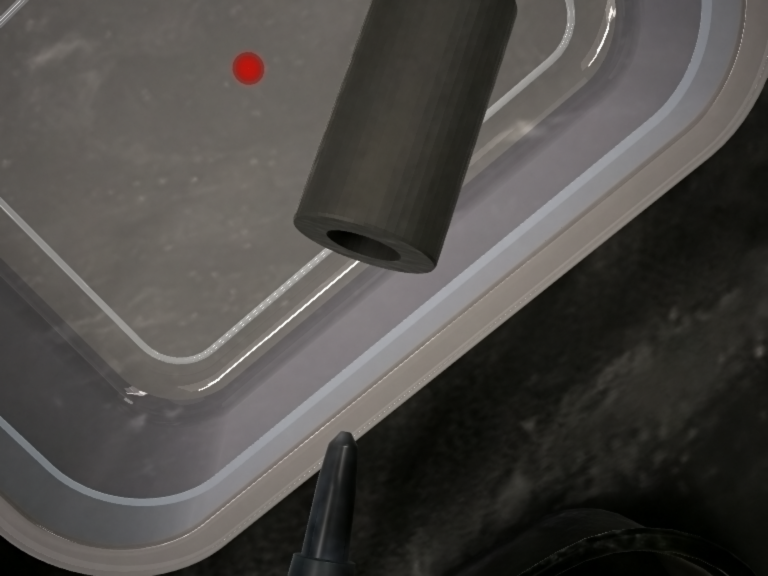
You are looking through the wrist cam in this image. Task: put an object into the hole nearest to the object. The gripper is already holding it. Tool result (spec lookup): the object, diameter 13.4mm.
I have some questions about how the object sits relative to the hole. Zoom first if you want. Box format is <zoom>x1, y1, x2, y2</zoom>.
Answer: <zoom>120, 126, 570, 576</zoom>
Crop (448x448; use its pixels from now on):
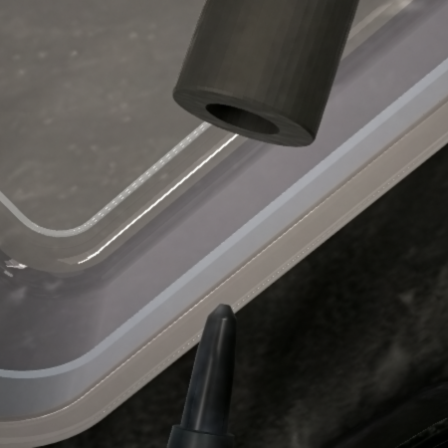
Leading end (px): [224, 304]
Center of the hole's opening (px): [242, 119]
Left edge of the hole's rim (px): [205, 106]
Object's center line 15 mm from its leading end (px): [211, 386]
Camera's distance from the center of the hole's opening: 16.9 cm
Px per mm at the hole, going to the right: 5.4
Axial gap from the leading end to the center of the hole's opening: 0.033 m
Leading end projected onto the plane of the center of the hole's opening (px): [278, 140]
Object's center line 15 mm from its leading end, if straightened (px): [198, 383]

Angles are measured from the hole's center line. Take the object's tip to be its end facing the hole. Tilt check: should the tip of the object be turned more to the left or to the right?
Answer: right

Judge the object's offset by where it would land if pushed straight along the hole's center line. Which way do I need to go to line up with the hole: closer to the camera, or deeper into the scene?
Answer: Closer to the camera.

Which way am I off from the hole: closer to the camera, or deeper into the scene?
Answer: Deeper into the scene.
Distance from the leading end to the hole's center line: 0.011 m
